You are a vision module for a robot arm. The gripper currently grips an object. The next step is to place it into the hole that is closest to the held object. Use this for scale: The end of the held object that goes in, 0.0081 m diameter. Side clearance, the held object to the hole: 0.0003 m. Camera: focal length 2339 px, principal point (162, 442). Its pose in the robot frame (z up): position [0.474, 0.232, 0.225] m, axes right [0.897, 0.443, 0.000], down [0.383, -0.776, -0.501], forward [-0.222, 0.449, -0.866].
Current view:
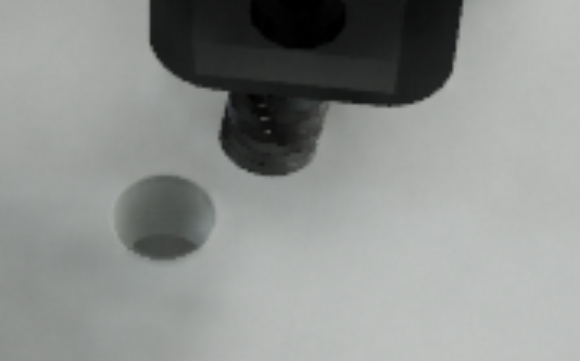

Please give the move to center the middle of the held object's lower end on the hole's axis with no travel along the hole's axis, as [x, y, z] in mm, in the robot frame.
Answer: [-8.3, -2.5, 0.0]

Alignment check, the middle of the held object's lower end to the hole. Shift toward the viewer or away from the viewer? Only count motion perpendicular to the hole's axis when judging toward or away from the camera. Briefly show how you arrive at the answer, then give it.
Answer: Lower end at (267, 144), hole at (163, 216)
Gap along the axis ≈ 12.2 mm
Pushed straight in, it lands at (261, 229)
Its miss has a component of 10.3 px toward the viewer
Scale that way ≈ 9.34 px/mm
Offset = 10.3 / 9.34 = 1.1 mm
Final answer: Away

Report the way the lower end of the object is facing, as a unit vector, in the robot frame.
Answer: [-0.09, -0.14, -0.99]

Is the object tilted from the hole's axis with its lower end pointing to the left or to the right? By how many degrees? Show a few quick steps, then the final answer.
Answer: Lower end at (267, 144)
10 mm back along its center line: (289, 59)
If it were straight, that would be at (272, 67)
The difference has a component of 17.3 px to the right
At about 12.63 px/mm, that's 17.3 / 12.63 = 1.4 mm
Its top leans asin(1.4 / 10) = 8° that way, so its lower end points to the left
Final answer: Left, 8°

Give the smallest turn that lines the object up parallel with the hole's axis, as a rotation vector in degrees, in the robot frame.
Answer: [8, -5, 0]

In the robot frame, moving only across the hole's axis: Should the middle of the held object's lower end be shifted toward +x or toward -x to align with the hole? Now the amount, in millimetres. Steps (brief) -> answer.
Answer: Move to the right ≈ -8.7 mm, along [0.91, 0.41, 0.00]
Move away from the viewer ≈ 1.1 mm, along [-0.41, 0.91, 0.00]
x: -8.7 × 0.91 + 1.1 × -0.41 = -8.4 mm
Final answer: -x, 8.4 mm

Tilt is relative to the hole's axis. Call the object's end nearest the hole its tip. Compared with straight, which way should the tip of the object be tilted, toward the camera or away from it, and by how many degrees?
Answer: Away from the camera, 5°

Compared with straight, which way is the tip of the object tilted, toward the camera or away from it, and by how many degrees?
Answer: Toward the camera, 5°
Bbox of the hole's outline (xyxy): [112, 175, 213, 258]
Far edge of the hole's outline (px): (165, 175)
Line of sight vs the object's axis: 44°
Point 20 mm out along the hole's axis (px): (163, 71)
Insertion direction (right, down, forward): [0.00, 0.50, 0.87]
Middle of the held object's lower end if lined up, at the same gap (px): (163, 130)
